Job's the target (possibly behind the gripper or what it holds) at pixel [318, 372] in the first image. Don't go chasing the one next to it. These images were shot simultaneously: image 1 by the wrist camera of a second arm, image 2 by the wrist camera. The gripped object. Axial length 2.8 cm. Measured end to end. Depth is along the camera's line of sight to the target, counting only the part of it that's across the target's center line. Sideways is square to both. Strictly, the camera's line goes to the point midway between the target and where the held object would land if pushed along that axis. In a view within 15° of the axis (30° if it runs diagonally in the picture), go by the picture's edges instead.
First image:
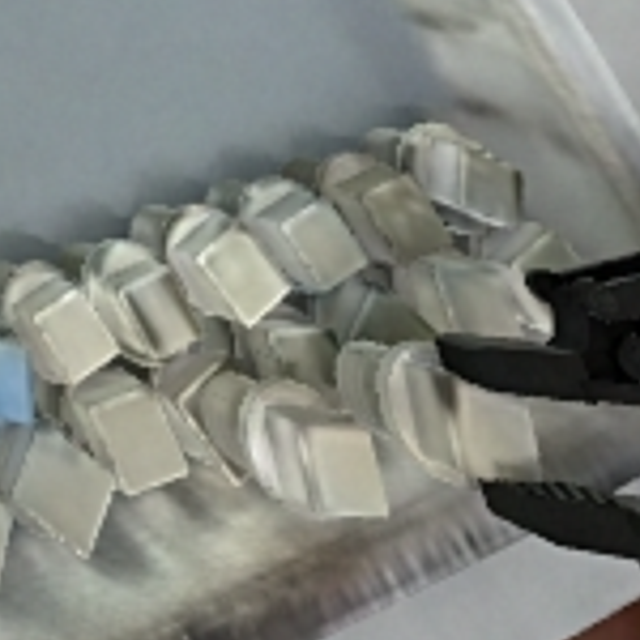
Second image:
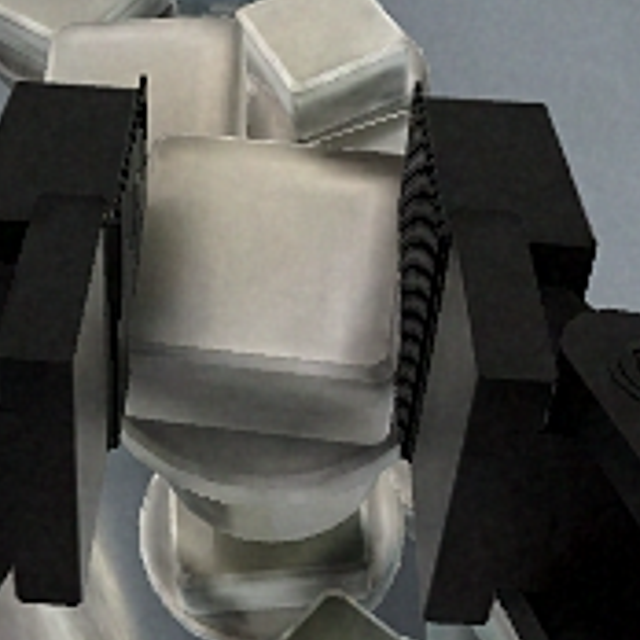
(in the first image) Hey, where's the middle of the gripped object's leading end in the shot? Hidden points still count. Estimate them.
(372, 386)
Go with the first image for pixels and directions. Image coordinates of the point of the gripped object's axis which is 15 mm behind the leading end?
(433, 409)
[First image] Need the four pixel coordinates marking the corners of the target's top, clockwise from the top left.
(271, 332), (337, 327), (366, 413), (298, 418)
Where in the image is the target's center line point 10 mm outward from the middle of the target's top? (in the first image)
(356, 387)
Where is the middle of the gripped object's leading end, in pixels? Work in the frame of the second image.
(273, 442)
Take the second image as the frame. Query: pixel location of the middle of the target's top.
(267, 483)
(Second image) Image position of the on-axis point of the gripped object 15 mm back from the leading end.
(270, 348)
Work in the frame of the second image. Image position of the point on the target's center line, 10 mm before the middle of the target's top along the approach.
(262, 433)
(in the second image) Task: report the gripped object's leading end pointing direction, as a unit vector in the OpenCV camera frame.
[0.07, 0.57, 0.82]
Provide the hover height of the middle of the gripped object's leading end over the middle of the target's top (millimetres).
12.4
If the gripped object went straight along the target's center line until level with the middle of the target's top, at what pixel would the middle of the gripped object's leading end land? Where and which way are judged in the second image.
(278, 504)
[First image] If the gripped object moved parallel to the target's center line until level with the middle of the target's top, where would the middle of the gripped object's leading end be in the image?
(325, 367)
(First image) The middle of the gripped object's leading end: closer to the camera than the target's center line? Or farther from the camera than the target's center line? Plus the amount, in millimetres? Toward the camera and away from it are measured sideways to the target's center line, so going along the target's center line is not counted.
1.7 mm farther
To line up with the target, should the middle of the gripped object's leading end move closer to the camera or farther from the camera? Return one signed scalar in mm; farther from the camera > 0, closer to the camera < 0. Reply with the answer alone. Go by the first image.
-1.7
